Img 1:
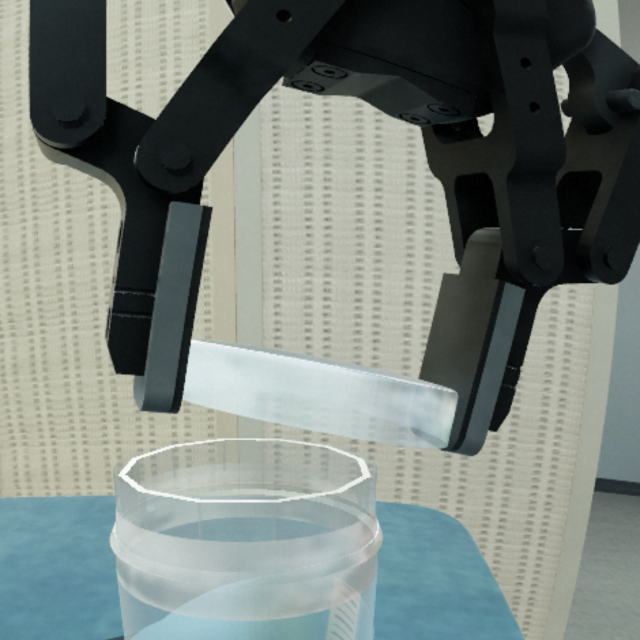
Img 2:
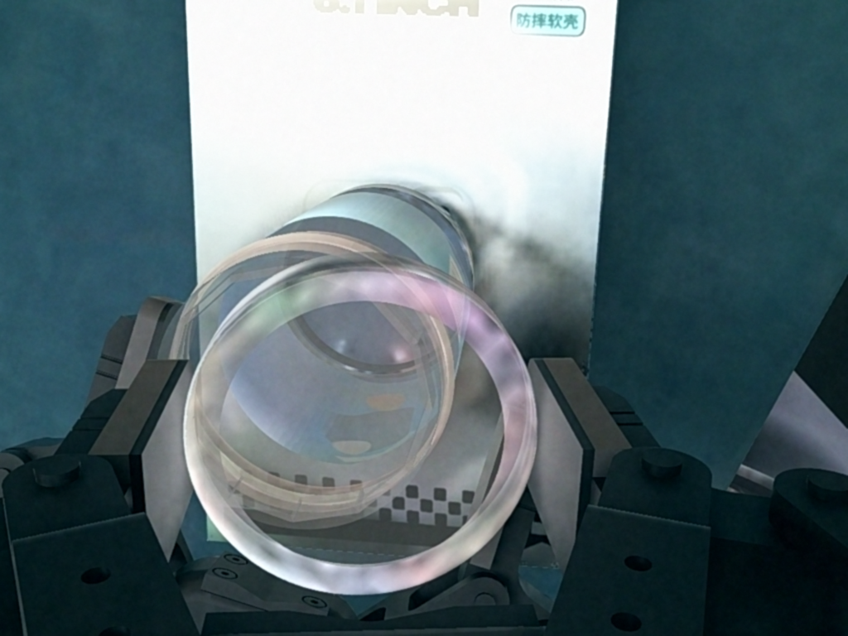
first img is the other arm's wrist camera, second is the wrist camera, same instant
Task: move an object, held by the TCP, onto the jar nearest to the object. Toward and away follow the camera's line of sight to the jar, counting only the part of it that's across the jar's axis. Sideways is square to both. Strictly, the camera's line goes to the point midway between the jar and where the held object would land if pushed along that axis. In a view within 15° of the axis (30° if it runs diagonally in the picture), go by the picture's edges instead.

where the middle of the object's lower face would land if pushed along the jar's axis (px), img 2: (371, 395)
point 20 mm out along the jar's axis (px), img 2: (264, 438)
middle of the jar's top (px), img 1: (243, 464)
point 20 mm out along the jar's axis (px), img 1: (242, 364)
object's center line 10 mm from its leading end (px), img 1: (319, 364)
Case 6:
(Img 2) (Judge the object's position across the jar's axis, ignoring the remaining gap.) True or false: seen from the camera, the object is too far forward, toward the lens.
True
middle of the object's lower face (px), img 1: (310, 412)
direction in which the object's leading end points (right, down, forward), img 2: [-0.09, -0.25, 0.96]
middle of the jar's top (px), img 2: (294, 394)
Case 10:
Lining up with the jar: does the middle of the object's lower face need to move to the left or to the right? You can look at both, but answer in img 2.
left
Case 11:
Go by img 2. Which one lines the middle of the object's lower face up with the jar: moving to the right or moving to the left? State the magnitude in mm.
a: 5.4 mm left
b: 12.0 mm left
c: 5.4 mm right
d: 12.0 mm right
b
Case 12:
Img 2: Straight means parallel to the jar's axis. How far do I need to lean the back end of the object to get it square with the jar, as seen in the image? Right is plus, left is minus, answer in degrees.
-9°
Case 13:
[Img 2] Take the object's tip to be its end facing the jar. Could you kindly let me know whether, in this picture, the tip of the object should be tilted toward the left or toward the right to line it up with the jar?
The tip should be tilted toward the right.
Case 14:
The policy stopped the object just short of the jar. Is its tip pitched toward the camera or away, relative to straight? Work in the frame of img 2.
Its tip is pitched away from the camera.
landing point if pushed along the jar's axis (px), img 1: (309, 458)
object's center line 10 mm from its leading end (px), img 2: (364, 437)
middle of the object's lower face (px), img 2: (362, 415)
